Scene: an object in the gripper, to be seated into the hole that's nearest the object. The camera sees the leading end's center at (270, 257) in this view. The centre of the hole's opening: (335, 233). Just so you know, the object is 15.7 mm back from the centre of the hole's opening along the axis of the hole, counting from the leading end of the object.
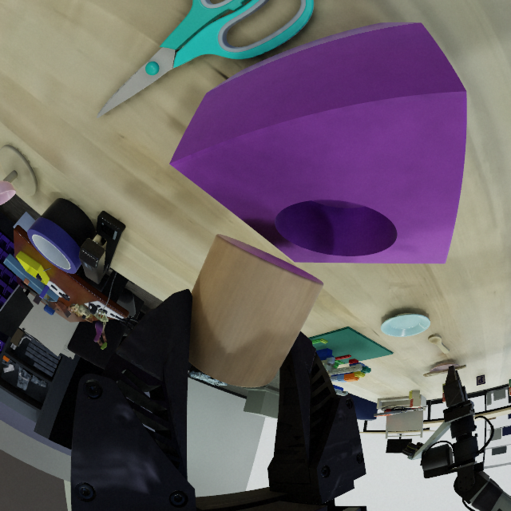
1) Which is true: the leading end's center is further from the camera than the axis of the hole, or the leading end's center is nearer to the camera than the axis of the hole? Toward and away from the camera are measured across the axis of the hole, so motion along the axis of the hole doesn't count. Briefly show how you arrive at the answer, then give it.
Leading end at (270, 257), hole at (335, 233)
Gap along the axis ≈ 15.7 mm
Pushed straight in, it lands at (276, 229)
Its miss has a component of 5.2 px further from the camera
Scale that way ≈ 0.83 px/mm
Offset = 5.2 / 0.83 = 6.3 mm
Final answer: Further

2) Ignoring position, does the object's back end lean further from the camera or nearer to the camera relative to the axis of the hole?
Further

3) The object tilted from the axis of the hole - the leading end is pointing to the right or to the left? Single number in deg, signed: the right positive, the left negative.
+15

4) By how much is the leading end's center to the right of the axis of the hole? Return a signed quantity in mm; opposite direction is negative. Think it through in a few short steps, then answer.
Leading end at (270, 257), hole at (335, 233)
Gap along the axis ≈ 15.7 mm
Pushed straight in, it lands at (276, 229)
Its miss has a component of 58.7 px to the left
Scale that way ≈ 2.0 px/mm
Offset = 58.7 / 2.0 = 29.4 mm
Final answer: -29.4
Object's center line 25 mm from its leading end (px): (250, 302)
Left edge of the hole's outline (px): (274, 223)
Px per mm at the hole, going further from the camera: 0.9
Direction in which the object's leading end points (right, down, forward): [0.42, -0.91, -0.08]
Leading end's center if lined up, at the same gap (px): (331, 264)
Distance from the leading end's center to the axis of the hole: 30.1 mm
